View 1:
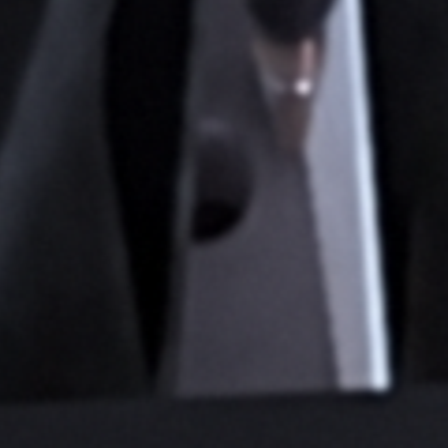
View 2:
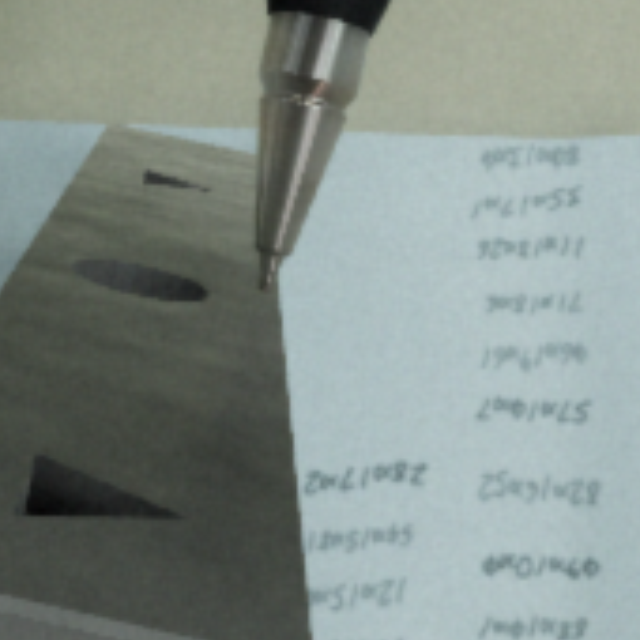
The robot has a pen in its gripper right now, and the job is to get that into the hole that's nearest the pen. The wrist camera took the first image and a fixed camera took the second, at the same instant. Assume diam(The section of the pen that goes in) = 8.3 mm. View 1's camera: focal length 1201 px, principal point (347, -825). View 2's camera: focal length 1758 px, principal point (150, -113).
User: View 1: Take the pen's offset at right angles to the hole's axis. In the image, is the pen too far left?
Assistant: No

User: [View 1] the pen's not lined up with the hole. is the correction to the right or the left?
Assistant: to the left

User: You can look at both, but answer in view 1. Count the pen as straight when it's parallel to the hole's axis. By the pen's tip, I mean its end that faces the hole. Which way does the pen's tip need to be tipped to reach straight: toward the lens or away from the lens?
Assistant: Away from the lens, by 13°.

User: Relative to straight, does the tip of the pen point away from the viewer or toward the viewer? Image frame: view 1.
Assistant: toward

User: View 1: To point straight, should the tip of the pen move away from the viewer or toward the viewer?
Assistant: away
